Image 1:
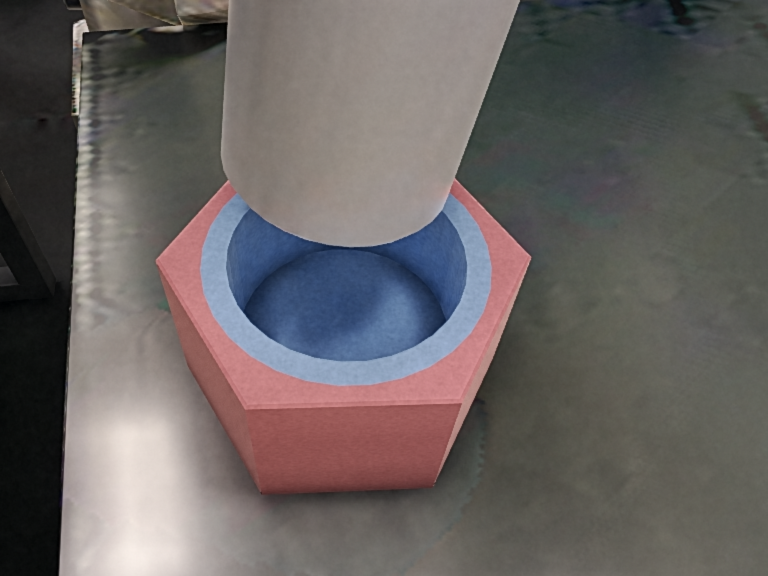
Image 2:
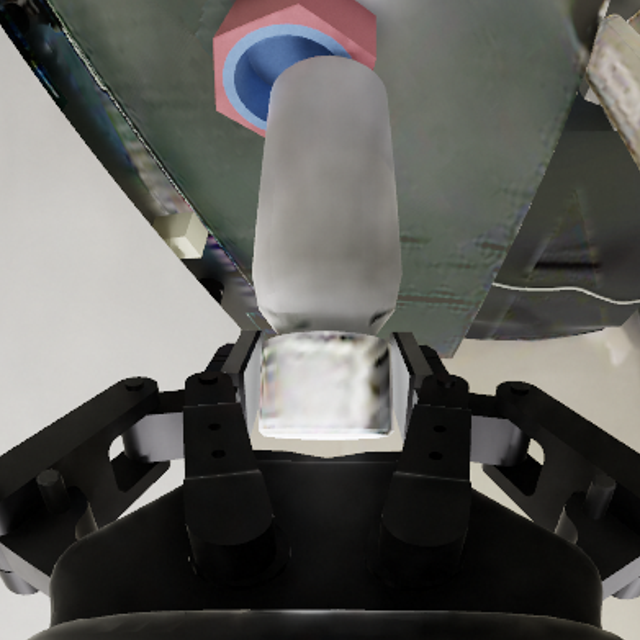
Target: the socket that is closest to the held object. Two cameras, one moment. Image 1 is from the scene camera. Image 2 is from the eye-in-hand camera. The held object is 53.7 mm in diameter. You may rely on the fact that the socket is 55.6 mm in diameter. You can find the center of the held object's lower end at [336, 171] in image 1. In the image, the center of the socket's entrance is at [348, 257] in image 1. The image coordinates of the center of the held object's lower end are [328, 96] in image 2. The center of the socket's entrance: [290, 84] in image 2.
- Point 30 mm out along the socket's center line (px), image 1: [352, 162]
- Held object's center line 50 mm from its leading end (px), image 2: [327, 182]
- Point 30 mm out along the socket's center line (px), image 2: [280, 122]
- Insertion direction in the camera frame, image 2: [0.07, -0.84, 0.54]
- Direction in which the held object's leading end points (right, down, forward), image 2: [0.00, -0.91, 0.41]
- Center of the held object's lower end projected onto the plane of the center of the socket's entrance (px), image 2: [330, 86]
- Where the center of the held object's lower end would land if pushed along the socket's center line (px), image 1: [335, 196]

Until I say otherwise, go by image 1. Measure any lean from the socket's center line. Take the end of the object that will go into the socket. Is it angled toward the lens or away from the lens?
Toward the lens

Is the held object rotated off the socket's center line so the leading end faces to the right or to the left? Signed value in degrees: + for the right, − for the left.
-8.2

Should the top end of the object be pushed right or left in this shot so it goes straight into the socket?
Left.

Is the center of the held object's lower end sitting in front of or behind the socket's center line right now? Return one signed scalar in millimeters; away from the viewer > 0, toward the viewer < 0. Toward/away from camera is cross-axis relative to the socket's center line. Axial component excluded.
19.1

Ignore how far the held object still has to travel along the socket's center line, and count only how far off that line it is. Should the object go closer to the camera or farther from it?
Closer
